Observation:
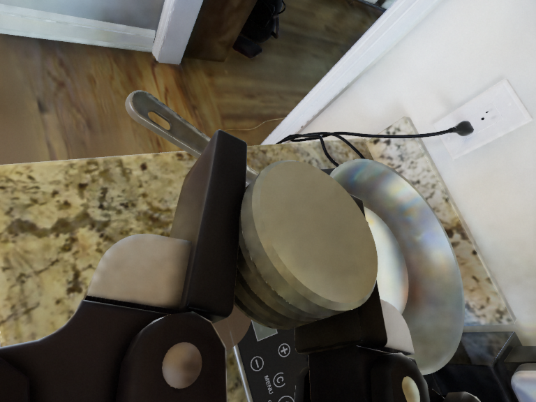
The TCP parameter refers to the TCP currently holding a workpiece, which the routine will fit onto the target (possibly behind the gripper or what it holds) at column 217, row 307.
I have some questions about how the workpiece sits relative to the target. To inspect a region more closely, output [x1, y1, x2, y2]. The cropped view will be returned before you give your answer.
[120, 132, 390, 402]
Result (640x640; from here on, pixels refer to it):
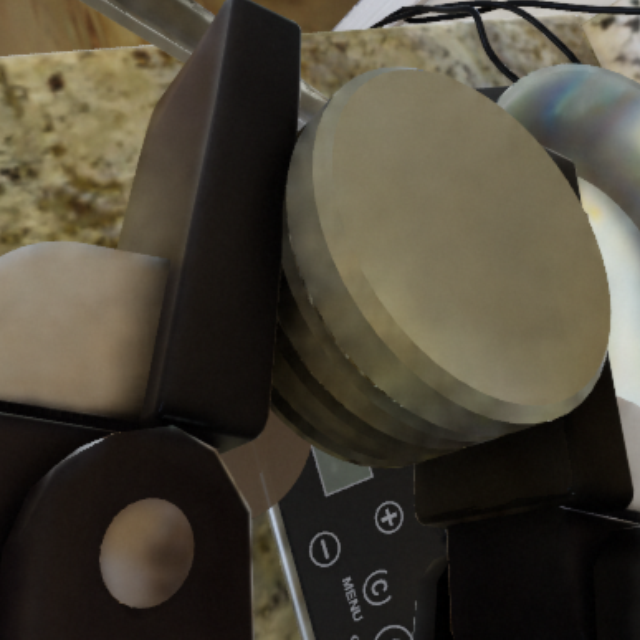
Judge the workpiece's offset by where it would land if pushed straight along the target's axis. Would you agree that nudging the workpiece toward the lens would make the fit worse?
No
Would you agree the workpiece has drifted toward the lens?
No
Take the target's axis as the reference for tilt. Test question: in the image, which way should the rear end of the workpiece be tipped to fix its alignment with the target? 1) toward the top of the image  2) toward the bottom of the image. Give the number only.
2
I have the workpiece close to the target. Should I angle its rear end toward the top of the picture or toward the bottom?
Bottom
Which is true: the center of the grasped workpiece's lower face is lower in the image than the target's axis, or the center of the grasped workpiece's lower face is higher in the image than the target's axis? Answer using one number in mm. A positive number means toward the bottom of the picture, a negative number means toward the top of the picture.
-8.0
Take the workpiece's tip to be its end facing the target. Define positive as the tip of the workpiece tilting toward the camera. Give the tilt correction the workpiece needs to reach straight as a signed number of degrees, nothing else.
-6.8
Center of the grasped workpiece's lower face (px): (363, 295)
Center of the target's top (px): (230, 417)
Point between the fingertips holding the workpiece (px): (368, 133)
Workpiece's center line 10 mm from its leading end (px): (429, 253)
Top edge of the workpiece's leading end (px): (307, 156)
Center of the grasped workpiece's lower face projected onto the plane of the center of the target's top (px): (230, 351)
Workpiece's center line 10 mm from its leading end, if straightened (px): (425, 270)
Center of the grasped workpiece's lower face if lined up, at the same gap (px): (370, 386)
